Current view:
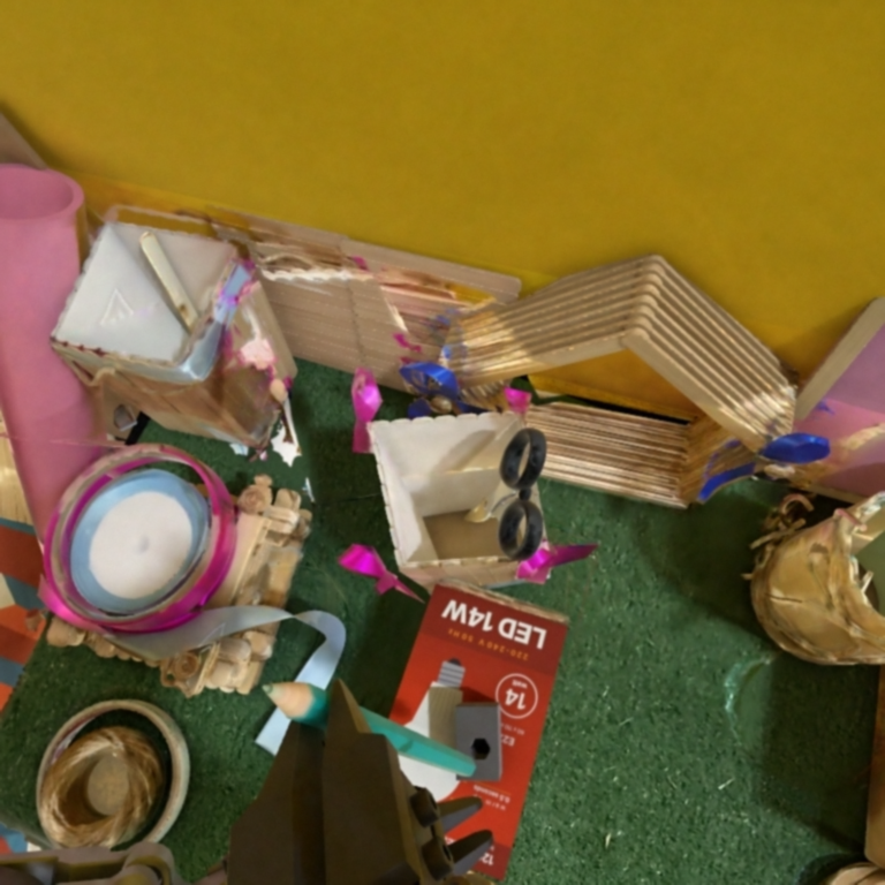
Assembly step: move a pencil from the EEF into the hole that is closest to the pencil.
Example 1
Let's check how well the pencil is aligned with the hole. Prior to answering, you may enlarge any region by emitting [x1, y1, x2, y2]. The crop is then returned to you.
[420, 690, 540, 810]
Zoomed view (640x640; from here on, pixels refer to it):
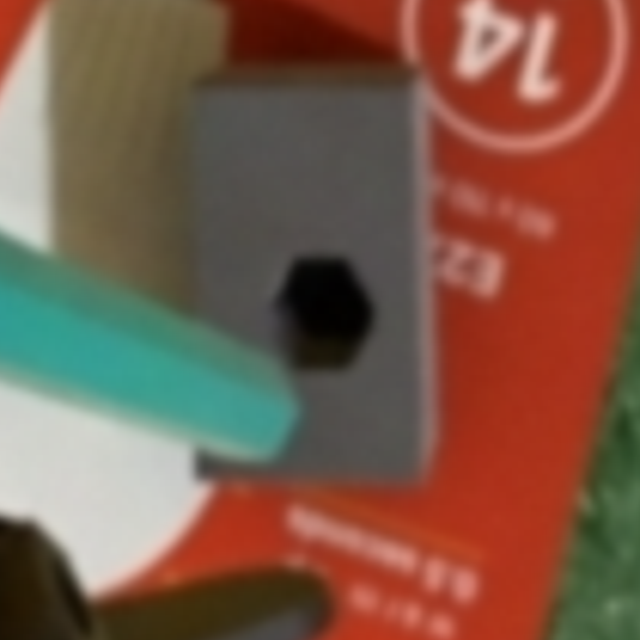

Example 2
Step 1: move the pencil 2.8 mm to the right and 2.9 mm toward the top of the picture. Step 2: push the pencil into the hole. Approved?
Not yet. Tilt the pencil's back end 7° to the right and 12° toward the bottom of the picture, pivoting on its leading end. Then make that move, and slide it straight in.
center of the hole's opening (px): (318, 313)
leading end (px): (251, 408)
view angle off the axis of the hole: 8°
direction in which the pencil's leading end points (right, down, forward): [0.24, 0.48, 0.84]
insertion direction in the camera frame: [0.12, 0.30, 0.95]
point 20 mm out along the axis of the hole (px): (299, 345)
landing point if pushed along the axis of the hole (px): (285, 352)
